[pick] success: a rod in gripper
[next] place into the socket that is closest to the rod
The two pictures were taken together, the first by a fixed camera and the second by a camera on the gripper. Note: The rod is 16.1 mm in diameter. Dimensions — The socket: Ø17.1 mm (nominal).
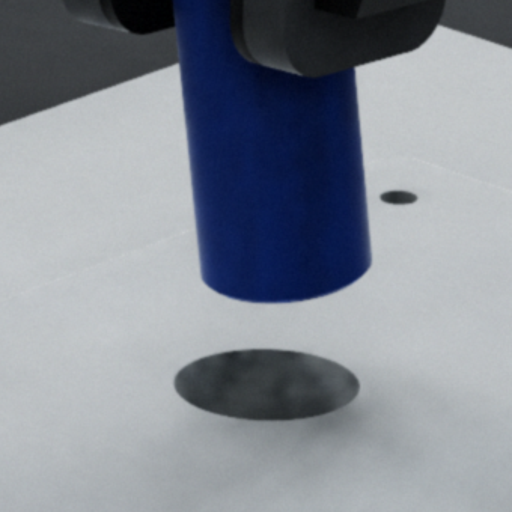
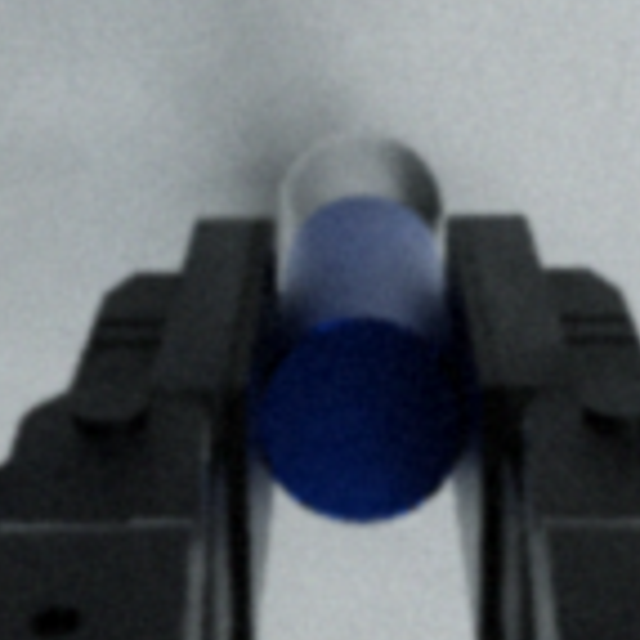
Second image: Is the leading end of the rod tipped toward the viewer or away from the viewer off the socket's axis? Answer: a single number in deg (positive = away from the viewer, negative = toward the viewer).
6
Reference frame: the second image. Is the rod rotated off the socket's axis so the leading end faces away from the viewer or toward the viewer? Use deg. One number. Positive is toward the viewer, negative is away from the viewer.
-6
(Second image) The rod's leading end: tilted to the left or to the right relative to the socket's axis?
left
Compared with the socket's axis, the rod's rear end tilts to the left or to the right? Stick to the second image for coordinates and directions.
right
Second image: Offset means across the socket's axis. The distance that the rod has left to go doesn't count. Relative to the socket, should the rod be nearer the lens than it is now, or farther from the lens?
Nearer
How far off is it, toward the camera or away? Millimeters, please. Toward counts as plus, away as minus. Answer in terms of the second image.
-3.2 mm
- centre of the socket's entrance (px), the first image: [266, 383]
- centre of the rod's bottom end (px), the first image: [286, 270]
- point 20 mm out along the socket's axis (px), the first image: [271, 184]
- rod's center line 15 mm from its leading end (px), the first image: [272, 122]
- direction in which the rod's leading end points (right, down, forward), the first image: [0.09, 0.91, 0.42]
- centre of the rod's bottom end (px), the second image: [363, 271]
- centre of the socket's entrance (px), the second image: [360, 210]
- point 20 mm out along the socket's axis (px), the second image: [346, 269]
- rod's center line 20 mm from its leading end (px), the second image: [362, 321]
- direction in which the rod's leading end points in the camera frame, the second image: [0.03, -0.12, 0.99]
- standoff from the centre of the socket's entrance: 10.1 mm
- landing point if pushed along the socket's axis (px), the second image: [369, 241]
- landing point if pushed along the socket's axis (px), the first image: [284, 370]
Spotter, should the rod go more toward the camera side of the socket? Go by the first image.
Yes
